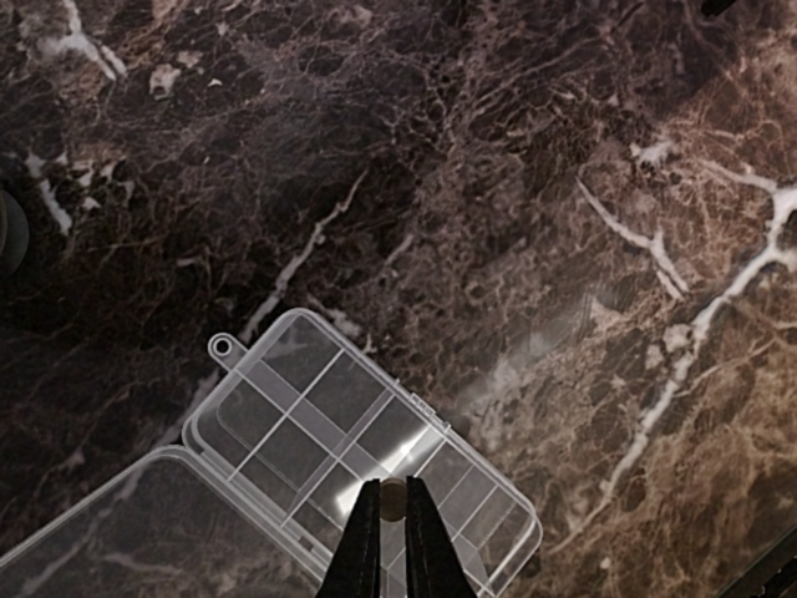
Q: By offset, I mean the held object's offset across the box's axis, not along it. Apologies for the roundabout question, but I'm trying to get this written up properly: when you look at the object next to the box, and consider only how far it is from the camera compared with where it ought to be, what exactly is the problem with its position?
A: It's too far from the camera
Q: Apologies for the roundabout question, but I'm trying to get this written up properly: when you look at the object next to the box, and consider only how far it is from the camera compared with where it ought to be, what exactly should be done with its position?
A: Move it closer to the camera
